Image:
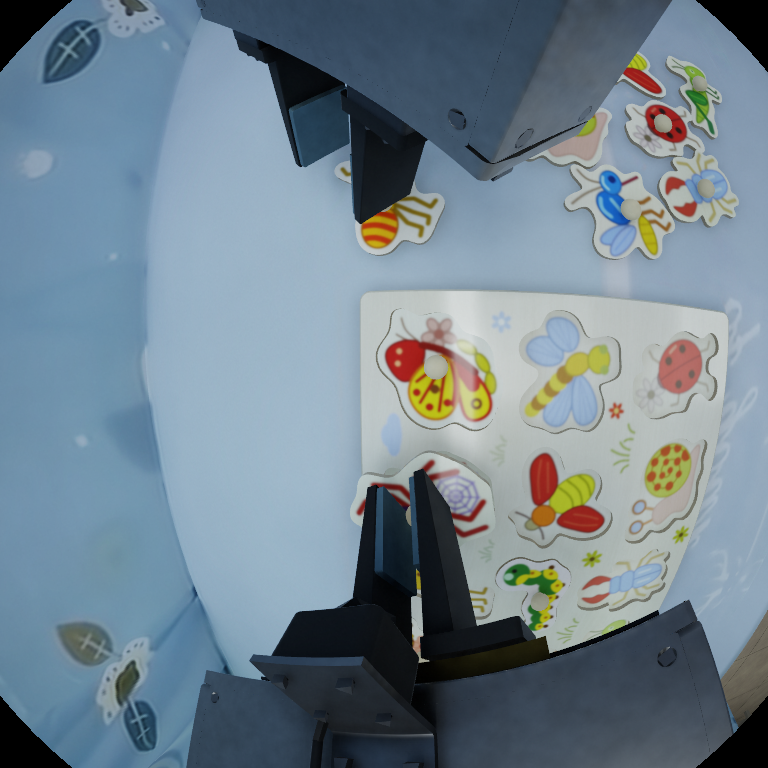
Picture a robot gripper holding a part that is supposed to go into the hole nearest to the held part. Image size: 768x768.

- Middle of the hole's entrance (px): (434, 502)
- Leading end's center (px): (421, 513)
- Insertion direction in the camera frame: [0.26, -0.13, 0.96]
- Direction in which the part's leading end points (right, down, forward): [0.24, -0.12, 0.96]
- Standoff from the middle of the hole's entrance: 35.7 mm
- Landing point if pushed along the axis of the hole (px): (432, 483)
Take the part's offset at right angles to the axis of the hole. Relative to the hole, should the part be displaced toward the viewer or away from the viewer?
Away from the viewer
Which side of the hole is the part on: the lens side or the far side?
the lens side
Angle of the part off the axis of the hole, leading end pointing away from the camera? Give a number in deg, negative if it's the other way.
1
